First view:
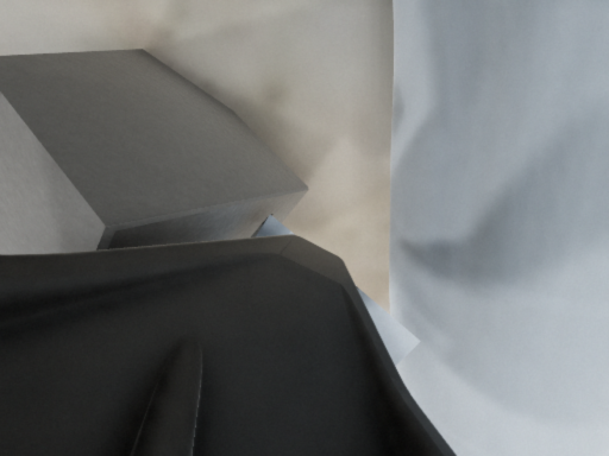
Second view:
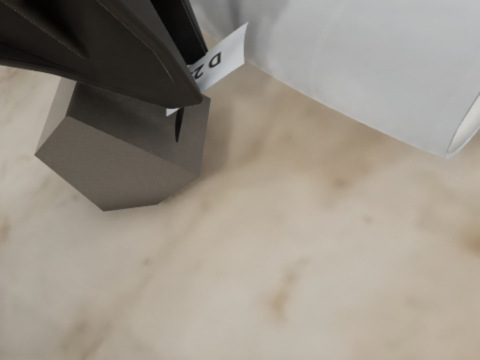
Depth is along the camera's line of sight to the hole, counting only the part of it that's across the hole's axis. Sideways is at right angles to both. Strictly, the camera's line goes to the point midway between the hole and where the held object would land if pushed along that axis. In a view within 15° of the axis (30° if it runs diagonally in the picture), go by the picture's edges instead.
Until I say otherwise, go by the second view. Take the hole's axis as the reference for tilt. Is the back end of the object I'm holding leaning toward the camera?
No.
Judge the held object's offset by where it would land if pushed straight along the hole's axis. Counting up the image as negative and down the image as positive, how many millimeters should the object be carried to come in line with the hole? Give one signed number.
+8.3 mm
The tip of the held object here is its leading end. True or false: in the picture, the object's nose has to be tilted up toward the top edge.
False
